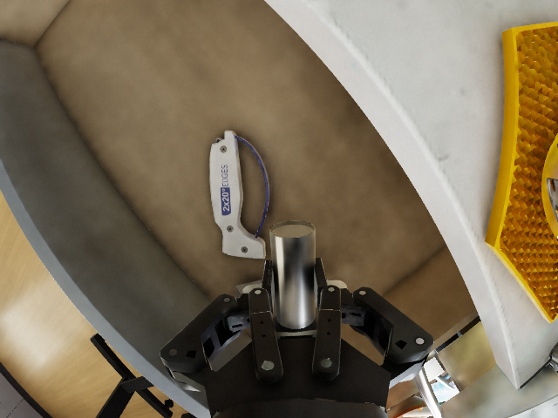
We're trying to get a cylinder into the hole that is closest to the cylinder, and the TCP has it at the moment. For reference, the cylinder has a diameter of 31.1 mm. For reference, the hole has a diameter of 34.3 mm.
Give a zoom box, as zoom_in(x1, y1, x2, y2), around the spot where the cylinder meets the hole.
zoom_in(150, 170, 350, 370)
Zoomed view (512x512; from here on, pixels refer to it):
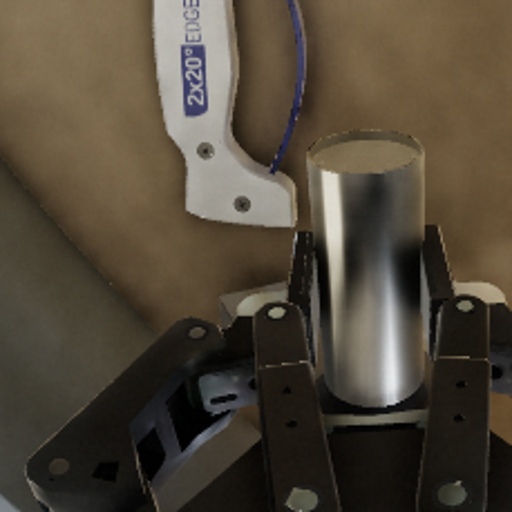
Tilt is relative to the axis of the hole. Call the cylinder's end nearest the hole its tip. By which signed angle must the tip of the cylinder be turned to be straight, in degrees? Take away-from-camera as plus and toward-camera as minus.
-5°
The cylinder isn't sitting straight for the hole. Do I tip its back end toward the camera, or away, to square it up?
Away
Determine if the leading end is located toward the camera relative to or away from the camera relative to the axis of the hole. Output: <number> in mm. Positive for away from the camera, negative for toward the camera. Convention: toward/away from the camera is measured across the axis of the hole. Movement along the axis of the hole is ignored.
-2
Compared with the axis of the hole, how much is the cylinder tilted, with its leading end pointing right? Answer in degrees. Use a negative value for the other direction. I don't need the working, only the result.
0
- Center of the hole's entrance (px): [367, 394]
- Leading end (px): [374, 374]
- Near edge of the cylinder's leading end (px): [375, 407]
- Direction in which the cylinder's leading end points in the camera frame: [0.06, 0.95, 0.31]
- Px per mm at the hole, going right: 3.1
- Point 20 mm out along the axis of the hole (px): [364, 343]
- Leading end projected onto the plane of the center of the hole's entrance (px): [375, 397]
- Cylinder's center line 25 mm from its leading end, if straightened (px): [371, 307]
